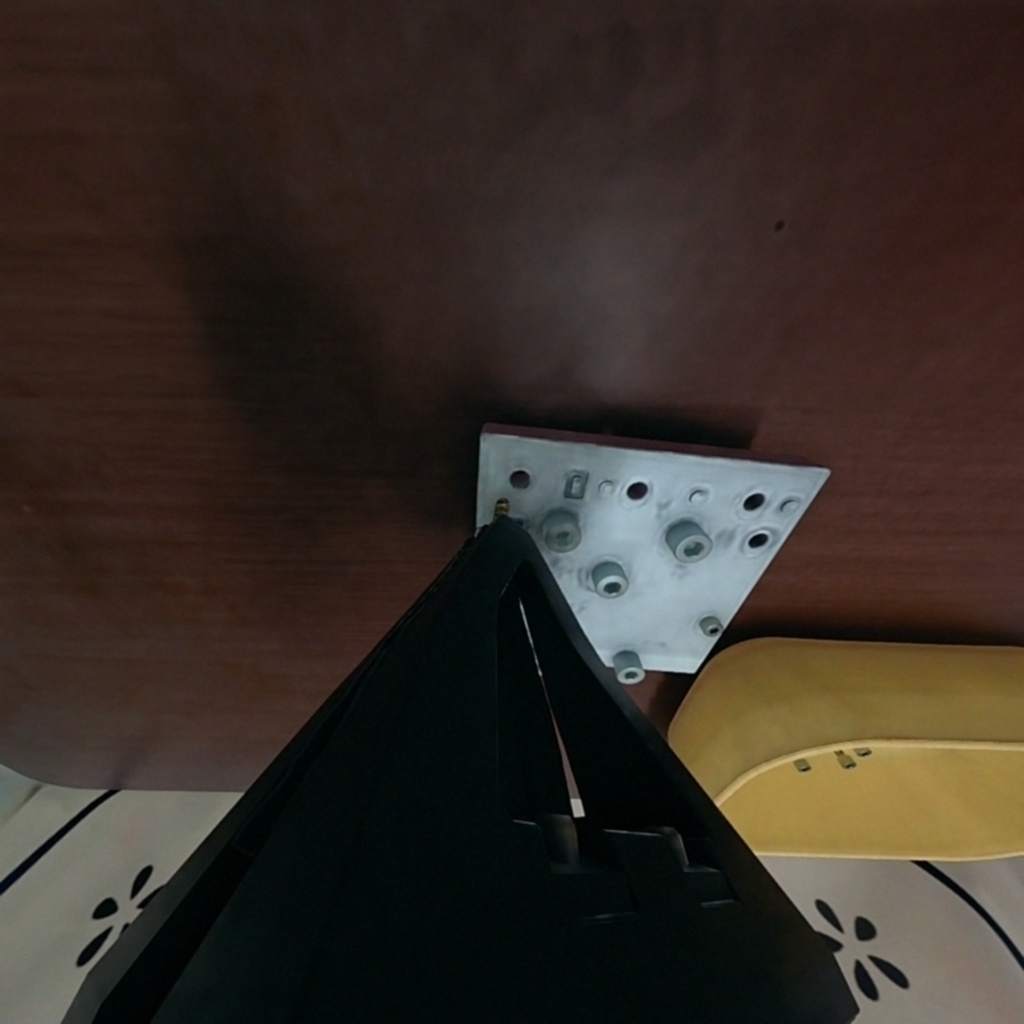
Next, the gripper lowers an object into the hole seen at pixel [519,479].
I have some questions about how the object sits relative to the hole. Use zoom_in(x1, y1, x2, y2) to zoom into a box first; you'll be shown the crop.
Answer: zoom_in(460, 440, 570, 550)
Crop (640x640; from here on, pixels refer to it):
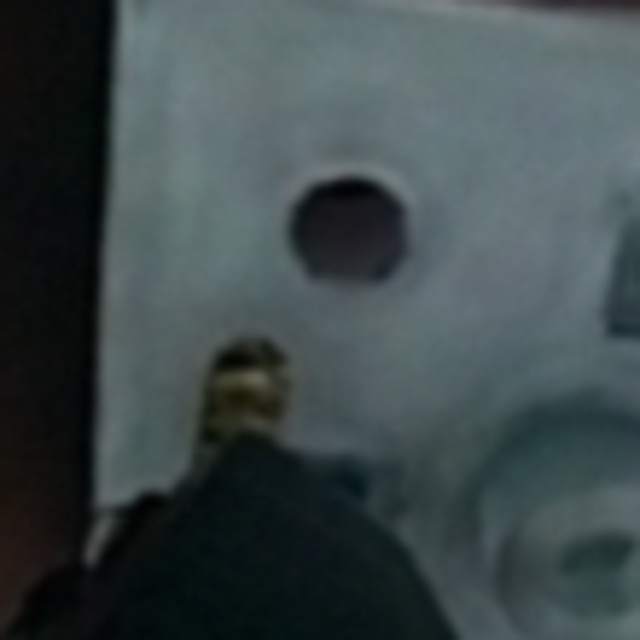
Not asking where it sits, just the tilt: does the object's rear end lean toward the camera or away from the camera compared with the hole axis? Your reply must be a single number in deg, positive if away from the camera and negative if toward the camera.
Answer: 5
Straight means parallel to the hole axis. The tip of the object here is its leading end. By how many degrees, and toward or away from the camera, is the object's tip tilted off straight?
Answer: 5 degrees, toward the camera.
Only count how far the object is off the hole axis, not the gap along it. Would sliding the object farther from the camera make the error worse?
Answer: Yes
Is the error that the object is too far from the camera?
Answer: Yes
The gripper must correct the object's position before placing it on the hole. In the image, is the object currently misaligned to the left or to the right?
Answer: To the left
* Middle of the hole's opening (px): (348, 232)
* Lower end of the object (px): (250, 360)
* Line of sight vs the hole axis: 26 degrees
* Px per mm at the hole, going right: 17.8
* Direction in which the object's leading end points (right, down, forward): [0.06, -0.59, 0.80]
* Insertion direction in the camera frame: [0.01, -0.52, 0.85]
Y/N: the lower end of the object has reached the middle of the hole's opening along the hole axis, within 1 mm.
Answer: Yes
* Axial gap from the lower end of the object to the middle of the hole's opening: 0.8 mm
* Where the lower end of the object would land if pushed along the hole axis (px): (251, 354)
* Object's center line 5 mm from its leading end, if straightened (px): (247, 405)
